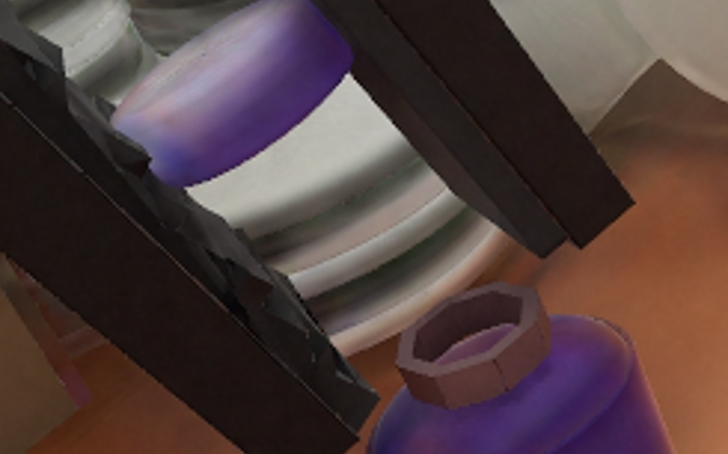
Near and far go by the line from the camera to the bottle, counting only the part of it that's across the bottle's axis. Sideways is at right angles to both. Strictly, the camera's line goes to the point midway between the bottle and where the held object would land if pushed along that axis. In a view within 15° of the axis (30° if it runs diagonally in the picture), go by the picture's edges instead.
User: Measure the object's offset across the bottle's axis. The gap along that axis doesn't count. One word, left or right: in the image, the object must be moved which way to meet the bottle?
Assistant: right
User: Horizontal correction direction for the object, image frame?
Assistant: right
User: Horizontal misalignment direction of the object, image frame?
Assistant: left
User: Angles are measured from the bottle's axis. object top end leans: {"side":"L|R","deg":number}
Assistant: {"side":"L","deg":14}
